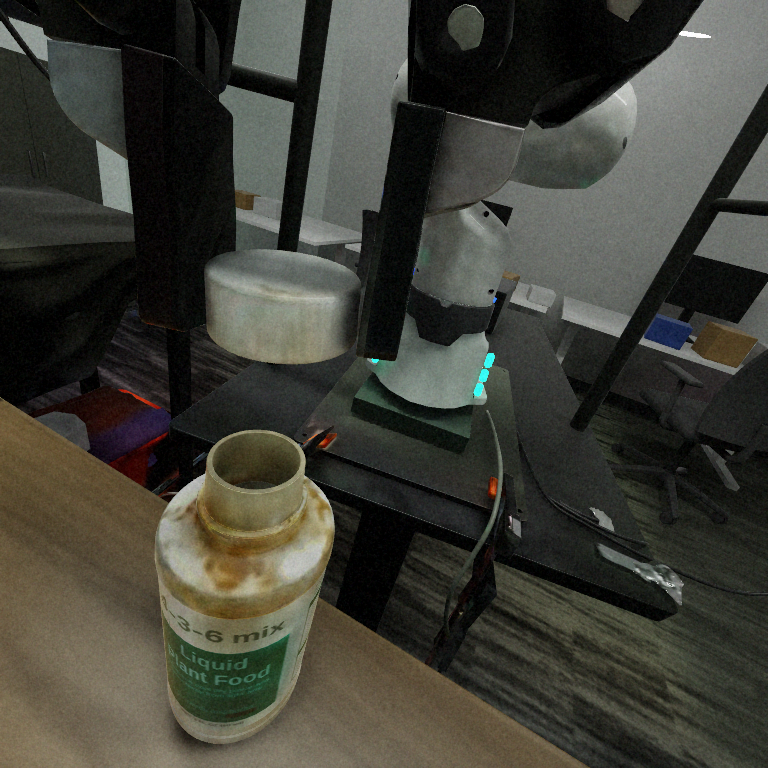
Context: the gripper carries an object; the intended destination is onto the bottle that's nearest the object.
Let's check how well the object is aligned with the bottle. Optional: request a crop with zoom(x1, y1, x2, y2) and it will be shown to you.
zoom(40, 220, 390, 570)
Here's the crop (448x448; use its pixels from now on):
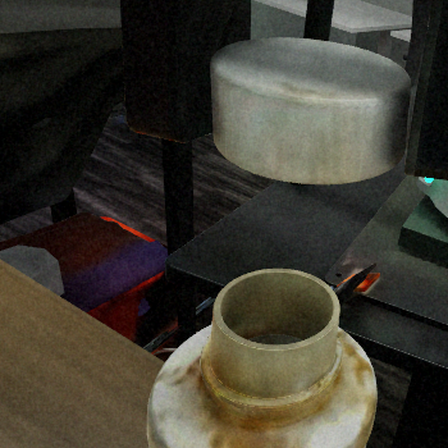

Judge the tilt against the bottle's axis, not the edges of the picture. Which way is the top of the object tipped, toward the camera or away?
toward

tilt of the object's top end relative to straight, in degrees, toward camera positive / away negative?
+3°

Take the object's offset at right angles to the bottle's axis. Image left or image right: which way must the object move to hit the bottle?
Image left

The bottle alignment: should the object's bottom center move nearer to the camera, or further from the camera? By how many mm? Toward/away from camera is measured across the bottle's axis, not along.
0.0 mm

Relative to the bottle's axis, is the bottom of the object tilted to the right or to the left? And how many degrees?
Right, 4 degrees

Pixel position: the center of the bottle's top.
(279, 304)

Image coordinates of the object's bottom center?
(314, 140)

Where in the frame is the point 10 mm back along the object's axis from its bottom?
(316, 73)

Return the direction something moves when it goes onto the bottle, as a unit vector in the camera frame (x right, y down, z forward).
[-0.22, 0.85, 0.47]

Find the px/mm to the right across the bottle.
5.9

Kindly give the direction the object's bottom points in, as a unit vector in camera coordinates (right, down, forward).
[-0.17, 0.83, 0.53]

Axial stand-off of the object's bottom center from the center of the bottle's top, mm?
32.0 mm

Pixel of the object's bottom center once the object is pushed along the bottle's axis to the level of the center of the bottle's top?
(296, 304)

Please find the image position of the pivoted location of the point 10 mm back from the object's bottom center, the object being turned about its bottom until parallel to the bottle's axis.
(321, 73)
